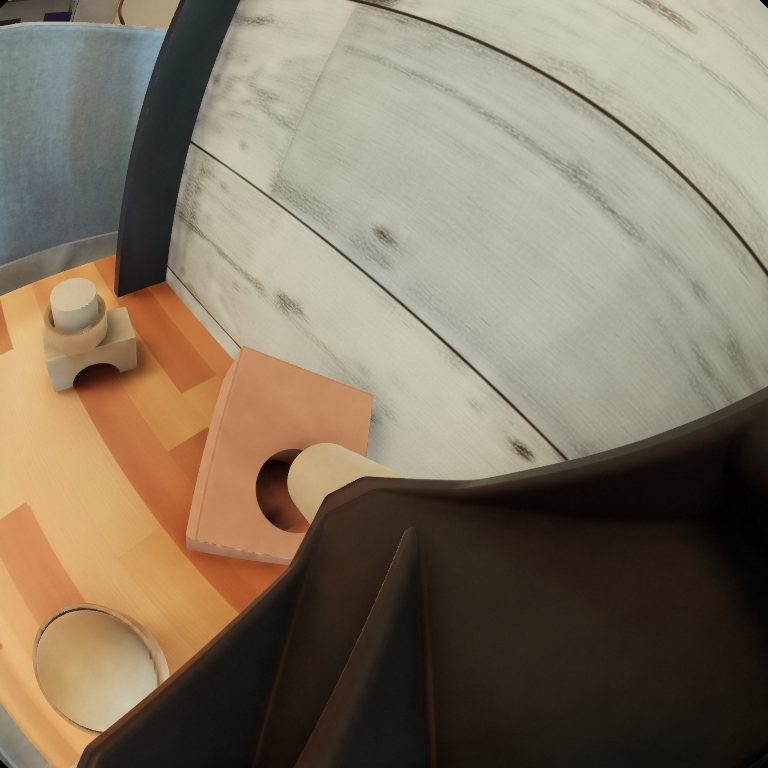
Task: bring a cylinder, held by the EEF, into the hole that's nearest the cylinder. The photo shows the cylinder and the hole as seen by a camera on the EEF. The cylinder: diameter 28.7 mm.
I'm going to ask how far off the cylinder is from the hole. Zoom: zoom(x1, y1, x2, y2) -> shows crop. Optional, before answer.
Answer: zoom(200, 390, 410, 600)
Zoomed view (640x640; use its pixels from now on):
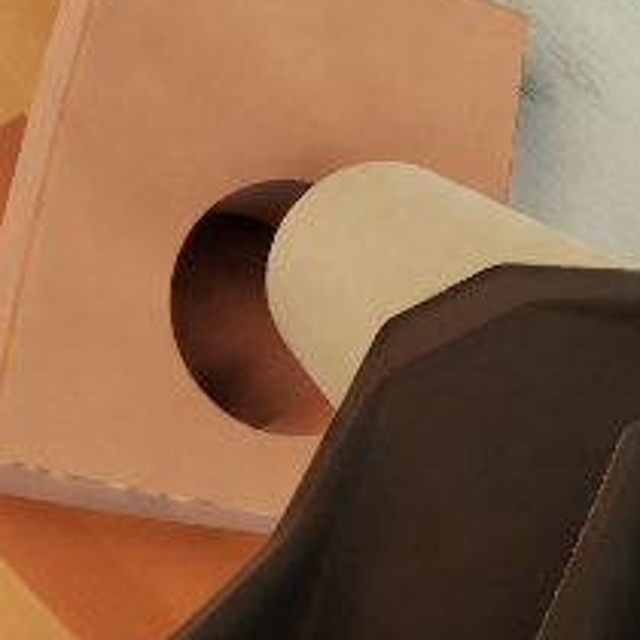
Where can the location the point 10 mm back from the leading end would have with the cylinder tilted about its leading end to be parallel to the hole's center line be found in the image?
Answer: (417, 265)
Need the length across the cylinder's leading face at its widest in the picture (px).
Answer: 230 px
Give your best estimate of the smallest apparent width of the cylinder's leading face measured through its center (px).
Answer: 214 px
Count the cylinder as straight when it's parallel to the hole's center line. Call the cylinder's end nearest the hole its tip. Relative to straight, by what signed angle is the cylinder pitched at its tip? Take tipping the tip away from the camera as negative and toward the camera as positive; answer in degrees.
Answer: -12°
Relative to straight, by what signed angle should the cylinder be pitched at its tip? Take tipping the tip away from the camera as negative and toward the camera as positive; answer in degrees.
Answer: +12°
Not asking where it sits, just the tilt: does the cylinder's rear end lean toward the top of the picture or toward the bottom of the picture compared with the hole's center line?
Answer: down
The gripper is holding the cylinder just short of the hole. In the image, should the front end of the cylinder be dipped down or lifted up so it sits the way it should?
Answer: down
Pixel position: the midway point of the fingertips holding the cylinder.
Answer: (556, 419)
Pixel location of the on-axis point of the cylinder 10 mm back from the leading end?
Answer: (406, 296)
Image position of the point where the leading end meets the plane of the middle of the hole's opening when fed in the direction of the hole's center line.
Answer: (348, 283)
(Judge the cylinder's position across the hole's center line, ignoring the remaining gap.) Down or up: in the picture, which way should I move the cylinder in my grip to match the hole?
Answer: down
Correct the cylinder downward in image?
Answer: Yes
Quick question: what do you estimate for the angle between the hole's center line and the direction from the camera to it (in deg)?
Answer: 22°
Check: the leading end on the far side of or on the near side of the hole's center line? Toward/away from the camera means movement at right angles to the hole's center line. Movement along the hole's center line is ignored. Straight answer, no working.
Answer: far side
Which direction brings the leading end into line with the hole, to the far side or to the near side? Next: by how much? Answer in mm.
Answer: near side, 8 mm
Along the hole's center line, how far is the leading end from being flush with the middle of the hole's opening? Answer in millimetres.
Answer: 10 mm
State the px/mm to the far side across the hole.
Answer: 7.3
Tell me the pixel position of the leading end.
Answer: (380, 275)
